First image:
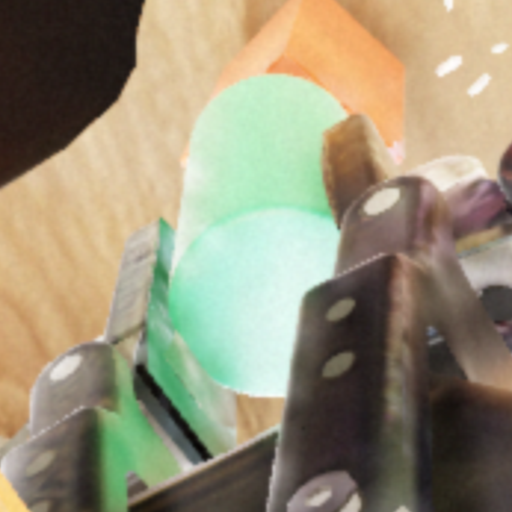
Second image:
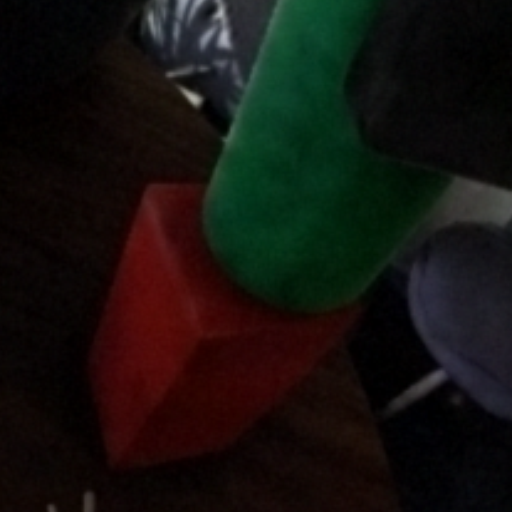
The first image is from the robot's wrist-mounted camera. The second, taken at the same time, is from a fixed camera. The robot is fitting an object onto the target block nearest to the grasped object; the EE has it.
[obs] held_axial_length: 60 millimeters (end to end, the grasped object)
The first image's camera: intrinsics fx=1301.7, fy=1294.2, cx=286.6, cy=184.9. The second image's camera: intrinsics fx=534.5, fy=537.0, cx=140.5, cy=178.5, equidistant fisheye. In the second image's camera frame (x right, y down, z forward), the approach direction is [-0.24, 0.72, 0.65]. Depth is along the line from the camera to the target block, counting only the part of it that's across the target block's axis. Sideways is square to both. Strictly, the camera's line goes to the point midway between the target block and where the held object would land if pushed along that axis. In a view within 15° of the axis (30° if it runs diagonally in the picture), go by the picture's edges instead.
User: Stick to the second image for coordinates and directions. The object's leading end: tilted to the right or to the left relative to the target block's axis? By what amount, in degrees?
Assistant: 1° right

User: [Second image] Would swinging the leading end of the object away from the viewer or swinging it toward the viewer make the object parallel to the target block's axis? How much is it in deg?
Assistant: 7° toward

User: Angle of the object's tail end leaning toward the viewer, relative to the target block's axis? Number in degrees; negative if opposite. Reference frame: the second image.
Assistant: +7

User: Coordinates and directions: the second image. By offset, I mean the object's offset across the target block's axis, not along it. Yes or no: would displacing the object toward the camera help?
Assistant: Yes

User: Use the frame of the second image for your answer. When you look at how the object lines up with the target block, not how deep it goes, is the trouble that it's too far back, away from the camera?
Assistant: Yes

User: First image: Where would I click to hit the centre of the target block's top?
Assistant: (290, 161)

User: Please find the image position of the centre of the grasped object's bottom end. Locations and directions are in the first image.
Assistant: (272, 150)

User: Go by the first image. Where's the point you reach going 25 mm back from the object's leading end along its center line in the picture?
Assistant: (276, 207)

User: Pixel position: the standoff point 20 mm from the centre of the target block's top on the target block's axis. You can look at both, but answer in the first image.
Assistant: (279, 202)

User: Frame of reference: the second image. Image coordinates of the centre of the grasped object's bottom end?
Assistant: (290, 232)

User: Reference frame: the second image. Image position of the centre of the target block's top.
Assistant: (256, 247)

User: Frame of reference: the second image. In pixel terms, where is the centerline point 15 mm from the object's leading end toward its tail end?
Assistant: (329, 163)

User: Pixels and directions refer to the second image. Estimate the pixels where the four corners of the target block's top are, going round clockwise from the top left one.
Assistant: (144, 181), (292, 181), (366, 312), (201, 339)

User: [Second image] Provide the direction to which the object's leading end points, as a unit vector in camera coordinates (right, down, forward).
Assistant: [-0.15, 0.67, 0.72]

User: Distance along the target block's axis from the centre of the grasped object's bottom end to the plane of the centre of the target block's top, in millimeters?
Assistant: 3.9 mm

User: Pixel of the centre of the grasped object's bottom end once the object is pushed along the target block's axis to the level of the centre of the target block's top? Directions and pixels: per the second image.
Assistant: (280, 248)

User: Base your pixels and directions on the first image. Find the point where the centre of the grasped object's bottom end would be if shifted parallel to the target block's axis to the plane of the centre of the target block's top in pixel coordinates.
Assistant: (275, 143)
